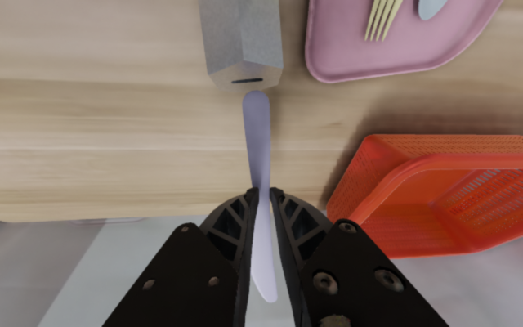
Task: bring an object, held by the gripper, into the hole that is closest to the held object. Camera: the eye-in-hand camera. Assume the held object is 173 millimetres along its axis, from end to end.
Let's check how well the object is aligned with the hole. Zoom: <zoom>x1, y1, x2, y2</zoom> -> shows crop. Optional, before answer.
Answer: <zoom>180, 50, 330, 200</zoom>
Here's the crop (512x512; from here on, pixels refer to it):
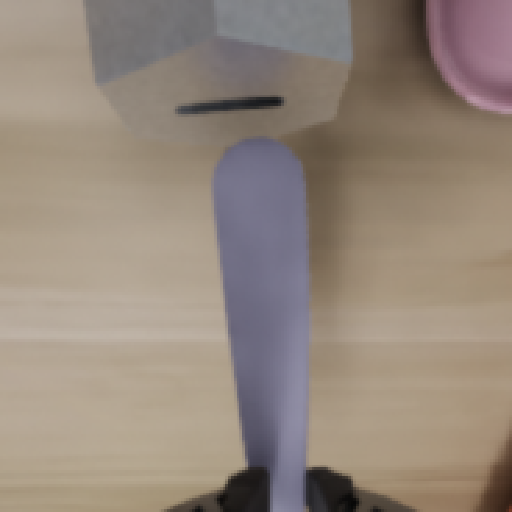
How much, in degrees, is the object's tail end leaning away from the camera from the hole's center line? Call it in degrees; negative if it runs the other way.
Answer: 1
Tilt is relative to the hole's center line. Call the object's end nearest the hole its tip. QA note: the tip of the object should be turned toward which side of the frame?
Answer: Left
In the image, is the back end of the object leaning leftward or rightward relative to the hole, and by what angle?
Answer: Leftward, 3°
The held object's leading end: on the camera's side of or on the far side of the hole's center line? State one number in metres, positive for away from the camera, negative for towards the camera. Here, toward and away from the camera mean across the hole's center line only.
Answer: 0.0018
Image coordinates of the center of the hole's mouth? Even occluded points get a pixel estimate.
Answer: (229, 105)
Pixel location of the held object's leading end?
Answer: (258, 138)
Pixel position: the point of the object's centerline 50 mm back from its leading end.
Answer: (267, 376)
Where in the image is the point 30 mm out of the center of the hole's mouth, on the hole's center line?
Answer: (245, 255)
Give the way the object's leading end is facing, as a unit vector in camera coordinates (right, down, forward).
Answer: [-0.03, -0.99, -0.14]
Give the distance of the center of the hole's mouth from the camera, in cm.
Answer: 12.1 cm
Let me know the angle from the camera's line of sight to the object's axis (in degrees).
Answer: 72°
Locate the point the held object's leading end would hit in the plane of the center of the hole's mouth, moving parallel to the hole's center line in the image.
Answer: (255, 106)
